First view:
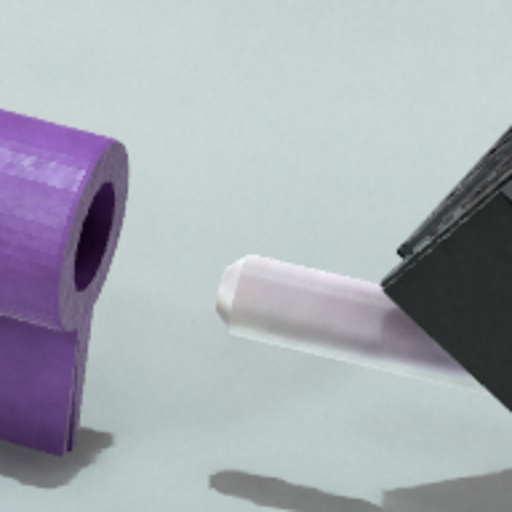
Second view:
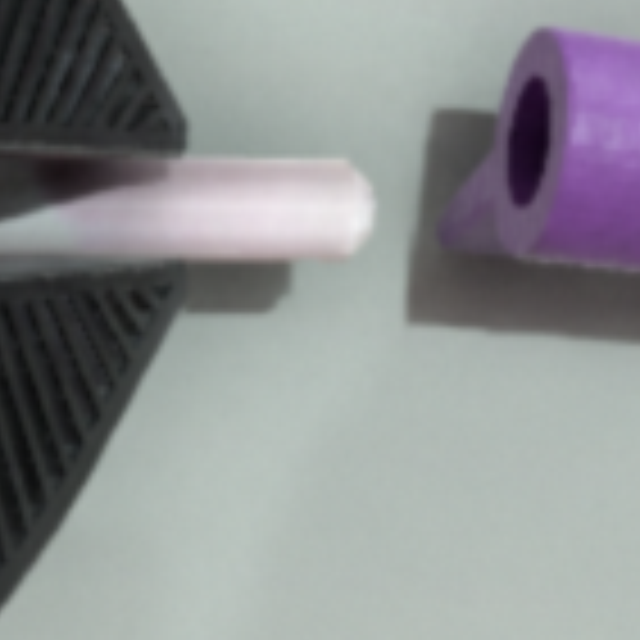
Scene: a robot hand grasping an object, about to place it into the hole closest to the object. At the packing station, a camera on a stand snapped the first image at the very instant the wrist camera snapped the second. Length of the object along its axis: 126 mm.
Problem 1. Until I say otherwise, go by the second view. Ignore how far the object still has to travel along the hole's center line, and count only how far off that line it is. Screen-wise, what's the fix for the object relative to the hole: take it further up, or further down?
Take it further up on the screen.
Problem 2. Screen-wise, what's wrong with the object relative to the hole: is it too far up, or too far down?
It's too far down on the screen.
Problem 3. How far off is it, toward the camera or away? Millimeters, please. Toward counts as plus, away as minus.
-4.1 mm
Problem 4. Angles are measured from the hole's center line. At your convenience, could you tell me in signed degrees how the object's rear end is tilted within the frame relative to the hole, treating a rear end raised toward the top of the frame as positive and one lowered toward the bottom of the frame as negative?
-6°
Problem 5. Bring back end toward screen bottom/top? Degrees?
Toward screen top, 6°
